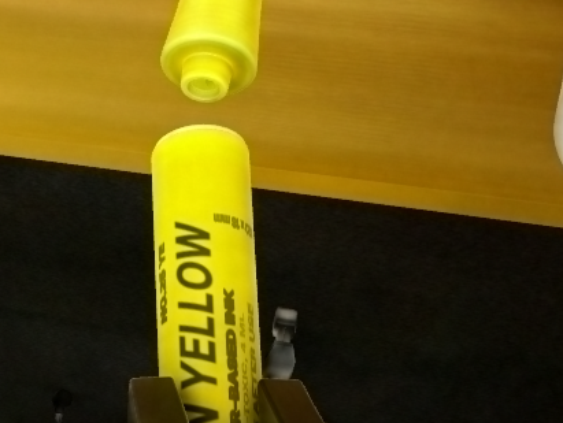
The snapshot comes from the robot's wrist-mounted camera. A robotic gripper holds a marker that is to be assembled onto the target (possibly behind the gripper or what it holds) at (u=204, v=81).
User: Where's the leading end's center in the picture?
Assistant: (199, 150)

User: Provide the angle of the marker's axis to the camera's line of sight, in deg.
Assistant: 56

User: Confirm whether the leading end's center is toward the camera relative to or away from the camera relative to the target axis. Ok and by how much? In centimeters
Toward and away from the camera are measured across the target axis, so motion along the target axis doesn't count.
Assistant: 0.36 cm away

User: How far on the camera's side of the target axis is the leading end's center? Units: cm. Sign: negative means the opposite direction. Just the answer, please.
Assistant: -0.36

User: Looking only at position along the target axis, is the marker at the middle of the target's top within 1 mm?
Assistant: no

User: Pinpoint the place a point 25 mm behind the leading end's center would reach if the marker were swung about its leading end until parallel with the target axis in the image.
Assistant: (176, 265)

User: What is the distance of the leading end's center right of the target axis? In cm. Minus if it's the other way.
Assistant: 0.15

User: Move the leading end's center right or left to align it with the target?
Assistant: left

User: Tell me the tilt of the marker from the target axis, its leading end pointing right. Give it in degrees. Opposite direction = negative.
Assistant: -12

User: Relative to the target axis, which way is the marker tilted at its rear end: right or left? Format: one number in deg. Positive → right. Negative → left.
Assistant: 12

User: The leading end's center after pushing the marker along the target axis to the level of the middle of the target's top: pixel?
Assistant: (210, 94)

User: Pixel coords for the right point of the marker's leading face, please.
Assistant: (247, 150)

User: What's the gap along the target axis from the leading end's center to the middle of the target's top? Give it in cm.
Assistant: 1.30 cm

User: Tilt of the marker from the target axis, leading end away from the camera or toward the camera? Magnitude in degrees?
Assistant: 2° away

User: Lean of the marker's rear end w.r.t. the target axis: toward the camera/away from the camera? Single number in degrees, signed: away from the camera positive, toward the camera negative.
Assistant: -2

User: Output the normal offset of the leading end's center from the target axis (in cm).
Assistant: 0.39
